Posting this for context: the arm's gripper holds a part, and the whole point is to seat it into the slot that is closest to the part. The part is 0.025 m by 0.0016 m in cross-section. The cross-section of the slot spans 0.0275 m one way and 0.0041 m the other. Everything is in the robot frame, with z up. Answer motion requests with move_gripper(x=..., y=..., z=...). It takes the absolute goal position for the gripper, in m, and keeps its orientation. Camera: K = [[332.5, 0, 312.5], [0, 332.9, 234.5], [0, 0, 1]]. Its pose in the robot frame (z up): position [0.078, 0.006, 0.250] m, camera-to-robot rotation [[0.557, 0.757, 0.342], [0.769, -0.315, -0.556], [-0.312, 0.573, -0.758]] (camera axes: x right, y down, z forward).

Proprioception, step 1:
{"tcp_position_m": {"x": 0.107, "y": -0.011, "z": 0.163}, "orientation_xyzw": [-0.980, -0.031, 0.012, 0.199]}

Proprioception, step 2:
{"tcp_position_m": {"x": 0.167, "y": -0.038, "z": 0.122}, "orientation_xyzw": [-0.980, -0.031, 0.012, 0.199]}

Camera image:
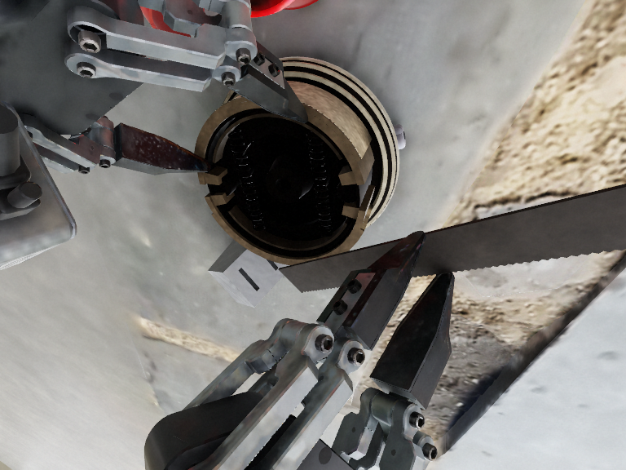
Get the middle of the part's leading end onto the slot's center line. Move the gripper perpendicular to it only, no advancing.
move_gripper(x=0.176, y=-0.037, z=0.120)

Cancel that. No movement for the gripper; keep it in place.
move_gripper(x=0.167, y=-0.038, z=0.122)

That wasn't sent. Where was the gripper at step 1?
{"x": 0.107, "y": -0.011, "z": 0.163}
